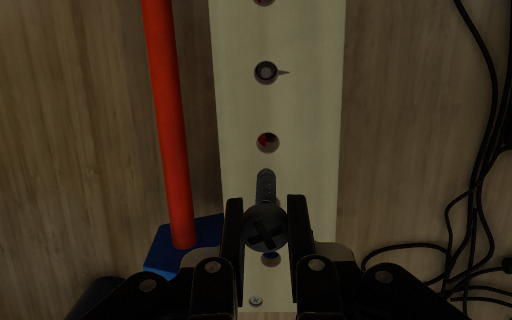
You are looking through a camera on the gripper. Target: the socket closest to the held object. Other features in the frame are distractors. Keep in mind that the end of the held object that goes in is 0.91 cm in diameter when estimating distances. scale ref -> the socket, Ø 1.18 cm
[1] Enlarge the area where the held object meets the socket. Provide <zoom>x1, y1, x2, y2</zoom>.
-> <zoom>200, 100, 330, 230</zoom>
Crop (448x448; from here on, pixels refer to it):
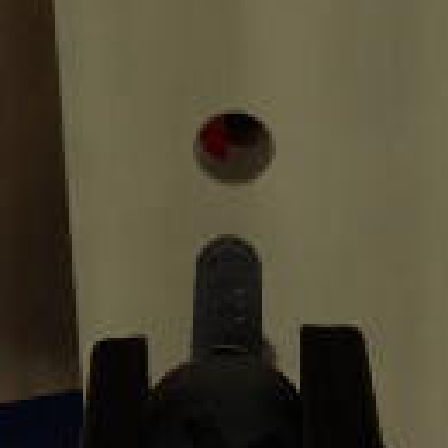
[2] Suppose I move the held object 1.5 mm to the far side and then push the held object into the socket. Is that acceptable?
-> Not yet. Swing the held object's rear end 2.7° to the near side, pivoting on its leading end. Then make that move, and slide it straight in.
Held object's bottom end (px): x=228, y=251
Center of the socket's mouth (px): x=234, y=148
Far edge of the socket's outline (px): x=233, y=182
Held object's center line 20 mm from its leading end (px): x=227, y=325
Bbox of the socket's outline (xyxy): [197, 113, 271, 182]
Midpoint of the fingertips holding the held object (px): x=222, y=397
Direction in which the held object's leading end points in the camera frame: [0.03, -0.46, 0.89]
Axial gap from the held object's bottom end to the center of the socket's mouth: 41.3 mm
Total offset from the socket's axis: 1.6 mm
